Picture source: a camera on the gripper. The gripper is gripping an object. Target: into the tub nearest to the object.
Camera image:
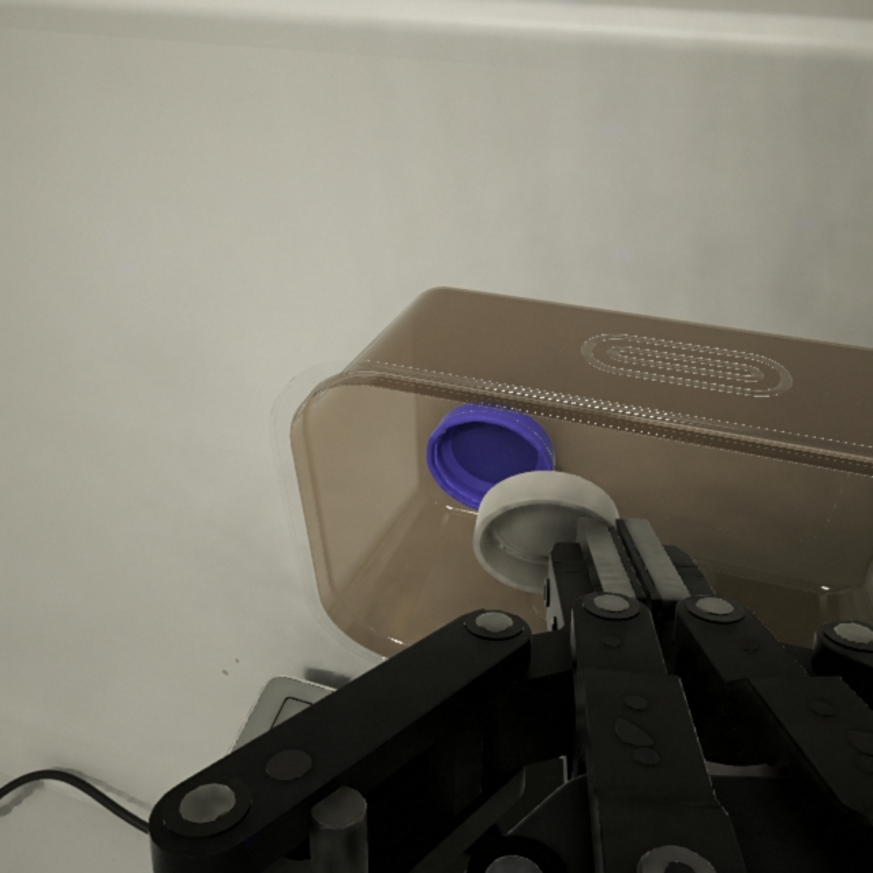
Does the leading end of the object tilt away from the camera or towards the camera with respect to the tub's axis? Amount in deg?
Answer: 1° towards
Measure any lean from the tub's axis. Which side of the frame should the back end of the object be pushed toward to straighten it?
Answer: Left
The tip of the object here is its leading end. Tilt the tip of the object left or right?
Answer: Right
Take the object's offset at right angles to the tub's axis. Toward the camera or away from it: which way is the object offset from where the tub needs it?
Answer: Toward
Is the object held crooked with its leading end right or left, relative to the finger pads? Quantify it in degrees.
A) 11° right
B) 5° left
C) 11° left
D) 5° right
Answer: D
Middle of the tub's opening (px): (617, 602)
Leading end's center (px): (547, 519)
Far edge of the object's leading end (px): (540, 563)
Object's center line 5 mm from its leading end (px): (546, 536)
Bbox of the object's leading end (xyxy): [478, 469, 619, 563]
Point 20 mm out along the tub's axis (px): (605, 673)
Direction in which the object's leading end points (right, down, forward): [0.14, -0.67, 0.73]
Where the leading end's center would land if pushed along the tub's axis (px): (550, 508)
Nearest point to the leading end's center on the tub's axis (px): (615, 613)
